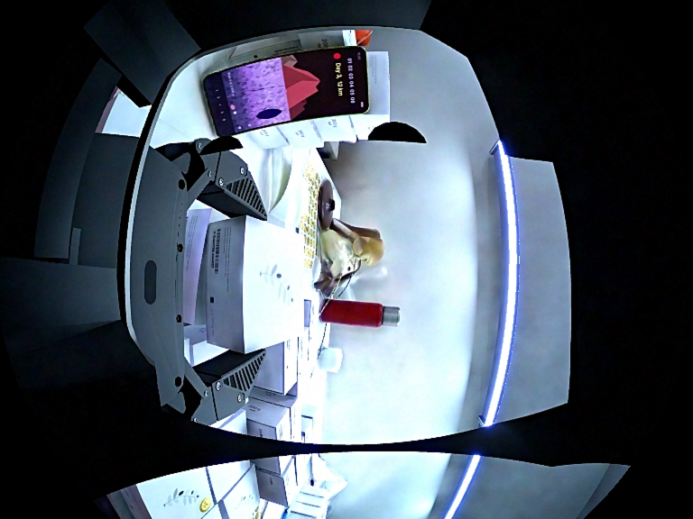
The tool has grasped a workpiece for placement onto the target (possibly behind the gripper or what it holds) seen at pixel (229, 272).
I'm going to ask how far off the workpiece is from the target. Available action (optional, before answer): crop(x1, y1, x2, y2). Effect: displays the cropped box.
crop(150, 180, 390, 420)
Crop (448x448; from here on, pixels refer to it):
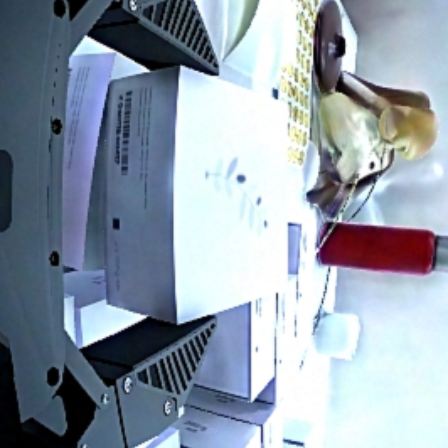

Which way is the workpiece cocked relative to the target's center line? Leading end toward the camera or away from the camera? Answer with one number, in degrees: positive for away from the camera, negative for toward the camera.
12

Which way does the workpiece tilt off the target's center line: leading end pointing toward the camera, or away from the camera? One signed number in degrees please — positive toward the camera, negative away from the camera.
-12

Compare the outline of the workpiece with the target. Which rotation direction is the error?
Counterclockwise

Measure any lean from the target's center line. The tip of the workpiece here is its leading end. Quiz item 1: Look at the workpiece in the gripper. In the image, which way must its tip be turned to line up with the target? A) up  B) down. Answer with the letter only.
A

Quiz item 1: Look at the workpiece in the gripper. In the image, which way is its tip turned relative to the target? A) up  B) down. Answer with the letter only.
B
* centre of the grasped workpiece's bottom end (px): (169, 194)
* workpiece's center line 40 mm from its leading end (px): (228, 195)
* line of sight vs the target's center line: 53 degrees
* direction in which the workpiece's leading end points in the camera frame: [-0.94, 0.04, 0.35]
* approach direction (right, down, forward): [-0.98, -0.06, 0.16]
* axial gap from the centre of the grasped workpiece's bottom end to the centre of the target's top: 14.5 mm
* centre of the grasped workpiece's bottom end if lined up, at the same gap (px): (170, 174)
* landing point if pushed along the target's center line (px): (147, 191)
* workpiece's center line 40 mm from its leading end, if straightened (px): (237, 202)
